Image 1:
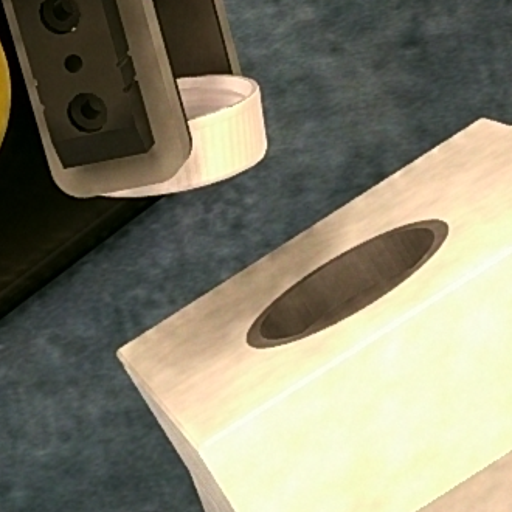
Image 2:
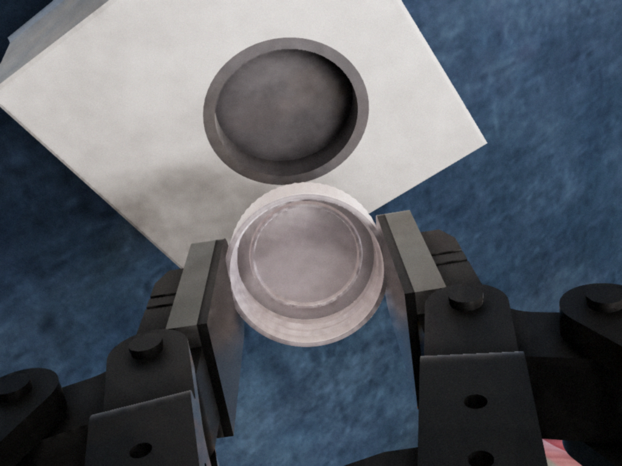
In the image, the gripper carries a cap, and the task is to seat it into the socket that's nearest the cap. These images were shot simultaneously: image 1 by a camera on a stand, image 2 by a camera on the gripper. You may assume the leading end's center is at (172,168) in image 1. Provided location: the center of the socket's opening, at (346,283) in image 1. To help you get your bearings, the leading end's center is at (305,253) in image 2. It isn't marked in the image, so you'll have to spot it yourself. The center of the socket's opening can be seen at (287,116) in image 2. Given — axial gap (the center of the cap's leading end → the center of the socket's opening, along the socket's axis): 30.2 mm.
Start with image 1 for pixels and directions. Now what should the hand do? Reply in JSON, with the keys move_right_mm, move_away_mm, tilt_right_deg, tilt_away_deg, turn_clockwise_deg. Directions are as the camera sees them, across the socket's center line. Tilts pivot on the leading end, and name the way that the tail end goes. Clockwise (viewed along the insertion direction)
{"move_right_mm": 14.6, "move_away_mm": -6.9, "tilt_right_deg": -20, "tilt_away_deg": 5, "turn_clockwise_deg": 0}
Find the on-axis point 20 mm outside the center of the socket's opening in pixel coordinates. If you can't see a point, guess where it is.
(284,181)
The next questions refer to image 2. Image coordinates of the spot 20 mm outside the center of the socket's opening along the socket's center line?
(296,163)
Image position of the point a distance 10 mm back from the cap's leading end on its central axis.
(307,270)
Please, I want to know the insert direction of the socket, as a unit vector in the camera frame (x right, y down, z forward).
[-0.13, -0.62, 0.78]
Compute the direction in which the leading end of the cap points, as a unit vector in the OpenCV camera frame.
[-0.03, -0.31, 0.95]
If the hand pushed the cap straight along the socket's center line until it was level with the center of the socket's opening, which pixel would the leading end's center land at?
(291,174)
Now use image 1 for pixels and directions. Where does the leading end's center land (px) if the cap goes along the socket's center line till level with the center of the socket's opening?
(265,319)
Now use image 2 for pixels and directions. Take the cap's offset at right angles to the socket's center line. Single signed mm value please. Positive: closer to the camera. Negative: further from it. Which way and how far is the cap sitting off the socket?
-16.1
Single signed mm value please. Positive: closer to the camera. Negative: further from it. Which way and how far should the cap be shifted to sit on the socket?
16.1
